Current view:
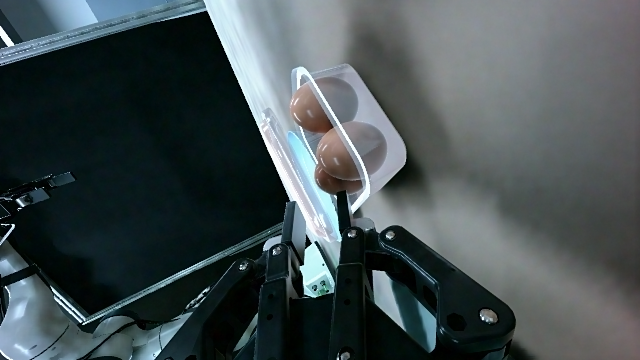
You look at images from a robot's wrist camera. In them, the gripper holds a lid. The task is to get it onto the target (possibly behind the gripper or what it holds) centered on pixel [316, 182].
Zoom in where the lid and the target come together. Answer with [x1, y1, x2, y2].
[210, 90, 420, 300]
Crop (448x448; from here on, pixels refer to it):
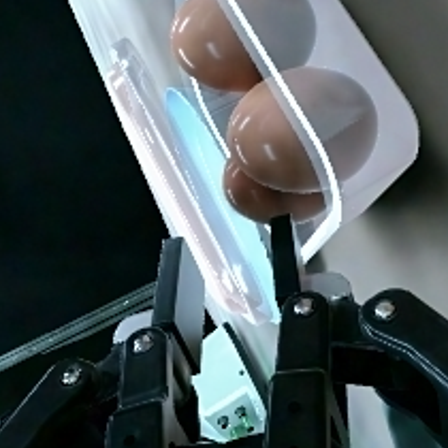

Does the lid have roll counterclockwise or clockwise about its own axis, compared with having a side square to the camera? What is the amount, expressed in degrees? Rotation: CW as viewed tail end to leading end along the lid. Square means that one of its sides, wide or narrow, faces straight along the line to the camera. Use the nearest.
counterclockwise, 6 deg

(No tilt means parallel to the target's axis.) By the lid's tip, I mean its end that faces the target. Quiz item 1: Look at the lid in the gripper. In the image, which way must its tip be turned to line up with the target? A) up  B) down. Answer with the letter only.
B

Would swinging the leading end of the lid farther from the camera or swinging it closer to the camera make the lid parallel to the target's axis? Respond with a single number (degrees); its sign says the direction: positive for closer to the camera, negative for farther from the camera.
-3

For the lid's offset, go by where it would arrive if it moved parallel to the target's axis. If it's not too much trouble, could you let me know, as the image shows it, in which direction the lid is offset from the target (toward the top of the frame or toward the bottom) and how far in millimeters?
Toward the top of the frame, 7.7 mm

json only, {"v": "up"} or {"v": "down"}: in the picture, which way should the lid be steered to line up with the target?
{"v": "down"}

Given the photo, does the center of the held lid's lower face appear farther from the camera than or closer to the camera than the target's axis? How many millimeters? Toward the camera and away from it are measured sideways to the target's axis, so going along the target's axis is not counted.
Unclear from this view: somewhere between 13.0 mm closer and 5.0 mm farther. A closer look or another angle would help.
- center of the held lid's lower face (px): (194, 189)
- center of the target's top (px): (226, 196)
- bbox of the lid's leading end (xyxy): [118, 11, 285, 327]
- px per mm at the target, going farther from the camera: 0.5
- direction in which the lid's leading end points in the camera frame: [0.88, -0.46, 0.15]
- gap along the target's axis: 9.9 mm
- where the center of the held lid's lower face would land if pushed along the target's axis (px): (217, 178)
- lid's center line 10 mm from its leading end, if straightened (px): (170, 200)
